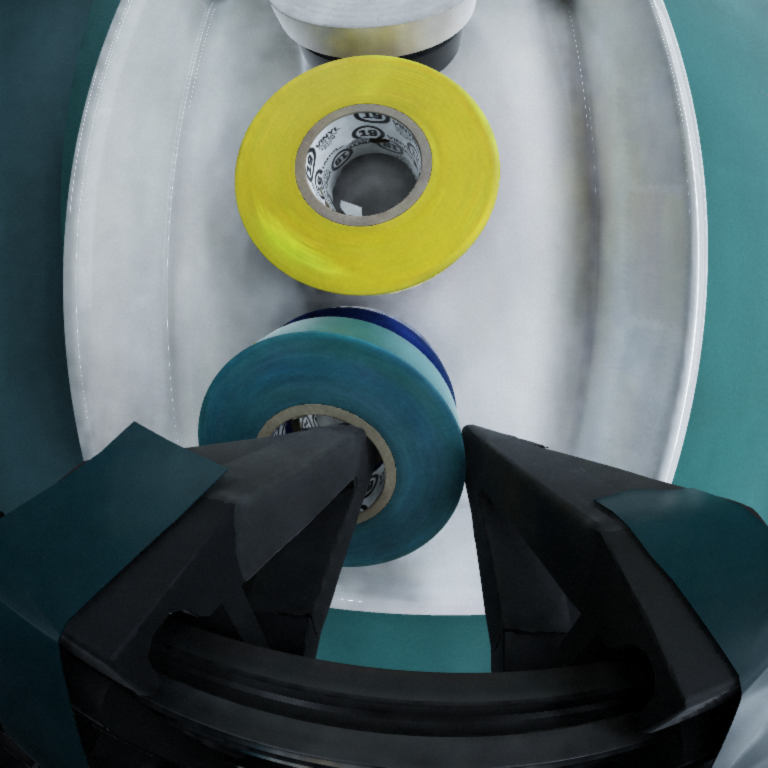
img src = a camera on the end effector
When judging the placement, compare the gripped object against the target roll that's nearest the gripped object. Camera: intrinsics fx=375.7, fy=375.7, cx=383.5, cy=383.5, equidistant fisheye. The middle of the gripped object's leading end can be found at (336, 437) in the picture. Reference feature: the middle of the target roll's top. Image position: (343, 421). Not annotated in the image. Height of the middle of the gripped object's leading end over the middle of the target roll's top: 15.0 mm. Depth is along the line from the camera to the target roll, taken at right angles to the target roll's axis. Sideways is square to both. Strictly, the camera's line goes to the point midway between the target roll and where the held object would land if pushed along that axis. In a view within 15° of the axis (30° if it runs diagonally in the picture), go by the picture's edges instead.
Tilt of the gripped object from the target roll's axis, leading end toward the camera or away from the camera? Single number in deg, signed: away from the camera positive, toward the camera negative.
-8
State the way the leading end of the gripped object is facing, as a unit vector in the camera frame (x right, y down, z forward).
[0.09, -0.35, 0.93]
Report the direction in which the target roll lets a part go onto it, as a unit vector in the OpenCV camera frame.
[0.06, -0.22, 0.97]
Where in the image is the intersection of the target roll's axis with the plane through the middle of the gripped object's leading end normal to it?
(335, 437)
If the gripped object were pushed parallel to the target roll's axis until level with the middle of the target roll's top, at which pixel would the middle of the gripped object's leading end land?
(344, 421)
